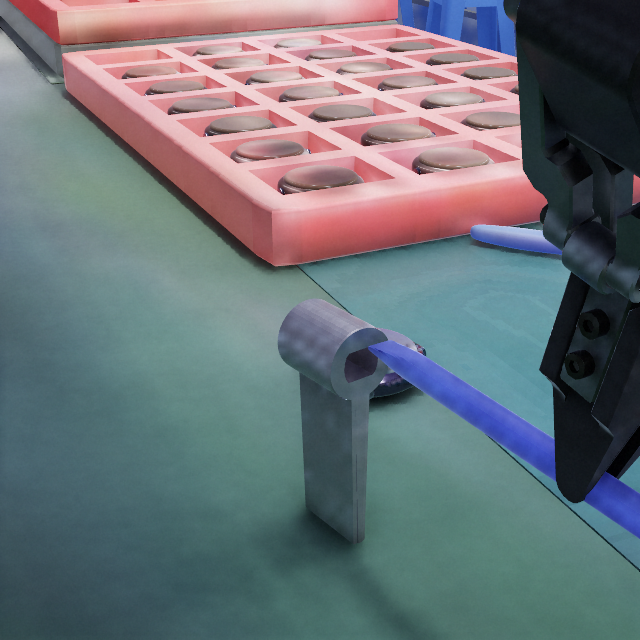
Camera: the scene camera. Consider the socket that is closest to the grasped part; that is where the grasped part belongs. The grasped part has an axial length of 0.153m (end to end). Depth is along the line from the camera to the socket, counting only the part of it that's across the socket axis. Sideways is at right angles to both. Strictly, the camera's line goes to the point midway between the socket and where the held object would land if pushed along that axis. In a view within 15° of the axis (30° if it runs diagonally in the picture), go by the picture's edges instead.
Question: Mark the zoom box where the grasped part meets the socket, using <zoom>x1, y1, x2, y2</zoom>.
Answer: <zoom>300, 260, 460, 420</zoom>
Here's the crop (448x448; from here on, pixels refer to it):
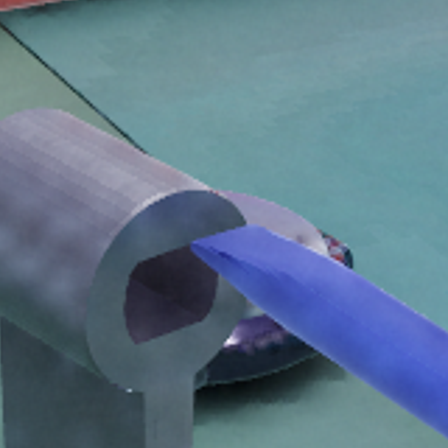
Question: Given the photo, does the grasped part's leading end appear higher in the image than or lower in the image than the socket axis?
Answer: Higher
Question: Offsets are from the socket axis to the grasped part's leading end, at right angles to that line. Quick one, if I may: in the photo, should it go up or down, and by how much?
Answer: Down, 7.4 mm
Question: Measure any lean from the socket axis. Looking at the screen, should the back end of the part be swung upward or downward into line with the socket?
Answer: upward
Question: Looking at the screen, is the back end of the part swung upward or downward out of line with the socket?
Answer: downward
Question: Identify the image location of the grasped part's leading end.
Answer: [221, 235]
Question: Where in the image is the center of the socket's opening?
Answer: [171, 291]
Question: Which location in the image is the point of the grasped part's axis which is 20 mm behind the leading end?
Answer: [347, 318]
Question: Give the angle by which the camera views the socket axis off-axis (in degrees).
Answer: 45.9
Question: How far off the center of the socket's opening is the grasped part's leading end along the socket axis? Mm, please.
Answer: 2.4 mm
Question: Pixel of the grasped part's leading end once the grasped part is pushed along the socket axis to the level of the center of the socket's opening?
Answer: [206, 227]
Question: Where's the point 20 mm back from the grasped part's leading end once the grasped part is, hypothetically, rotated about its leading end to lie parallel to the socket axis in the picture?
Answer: [354, 306]
